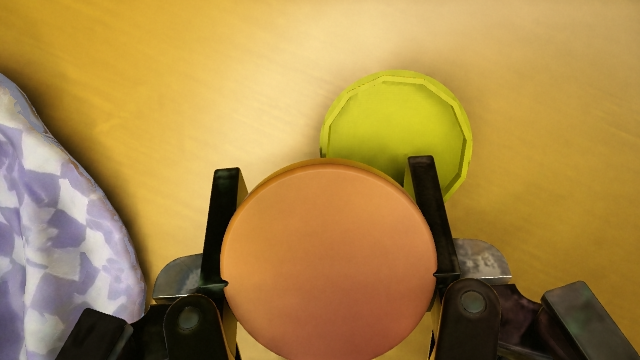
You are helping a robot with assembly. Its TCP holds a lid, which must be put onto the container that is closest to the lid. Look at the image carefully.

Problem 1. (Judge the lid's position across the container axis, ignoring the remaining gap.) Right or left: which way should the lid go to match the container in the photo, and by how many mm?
Right, 16.1 mm

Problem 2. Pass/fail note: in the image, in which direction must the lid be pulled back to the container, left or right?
Right

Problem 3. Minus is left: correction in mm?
16.1 mm

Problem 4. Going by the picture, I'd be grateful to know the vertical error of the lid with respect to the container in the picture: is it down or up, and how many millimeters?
Down, 21.5 mm

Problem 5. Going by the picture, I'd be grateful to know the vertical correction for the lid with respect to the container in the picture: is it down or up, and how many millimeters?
Up, 21.5 mm

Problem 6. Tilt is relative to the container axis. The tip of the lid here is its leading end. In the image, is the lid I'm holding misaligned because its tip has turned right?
No
